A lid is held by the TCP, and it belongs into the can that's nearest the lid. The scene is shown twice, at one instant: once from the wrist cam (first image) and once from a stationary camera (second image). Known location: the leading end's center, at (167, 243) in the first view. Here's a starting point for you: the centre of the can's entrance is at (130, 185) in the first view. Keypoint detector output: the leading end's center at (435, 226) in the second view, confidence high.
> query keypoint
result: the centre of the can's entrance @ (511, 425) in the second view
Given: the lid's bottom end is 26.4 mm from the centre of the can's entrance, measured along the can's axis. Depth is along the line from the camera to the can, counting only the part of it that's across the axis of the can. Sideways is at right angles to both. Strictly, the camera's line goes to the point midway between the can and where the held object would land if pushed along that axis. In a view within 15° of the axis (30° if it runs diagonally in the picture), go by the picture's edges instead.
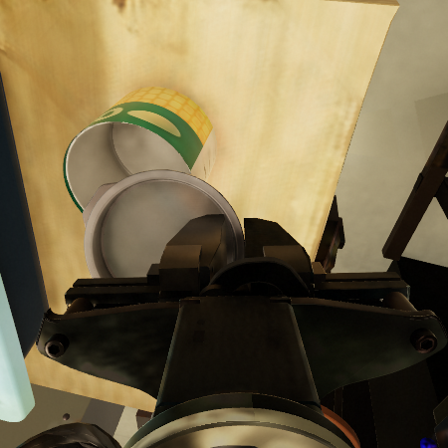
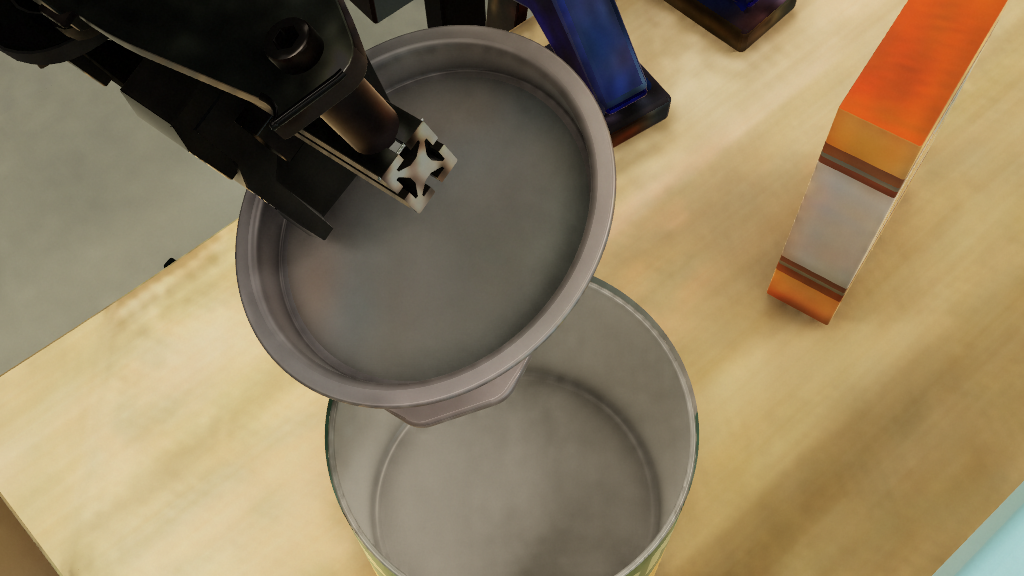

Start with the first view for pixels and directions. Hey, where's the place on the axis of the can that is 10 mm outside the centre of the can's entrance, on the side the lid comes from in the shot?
(121, 196)
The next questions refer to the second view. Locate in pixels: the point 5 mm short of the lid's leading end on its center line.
(423, 214)
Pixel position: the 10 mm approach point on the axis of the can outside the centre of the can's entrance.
(510, 403)
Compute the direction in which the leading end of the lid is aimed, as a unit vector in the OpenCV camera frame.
[0.33, 0.33, 0.89]
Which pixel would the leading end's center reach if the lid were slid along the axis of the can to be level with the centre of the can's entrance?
(446, 299)
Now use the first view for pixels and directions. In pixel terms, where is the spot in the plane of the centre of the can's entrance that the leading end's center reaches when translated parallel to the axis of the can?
(184, 208)
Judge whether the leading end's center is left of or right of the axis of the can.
Right
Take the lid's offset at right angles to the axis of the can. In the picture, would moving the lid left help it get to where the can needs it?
Yes
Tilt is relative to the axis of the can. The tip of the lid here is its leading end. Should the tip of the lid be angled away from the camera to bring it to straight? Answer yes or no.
no
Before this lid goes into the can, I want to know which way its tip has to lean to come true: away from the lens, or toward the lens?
Toward the lens
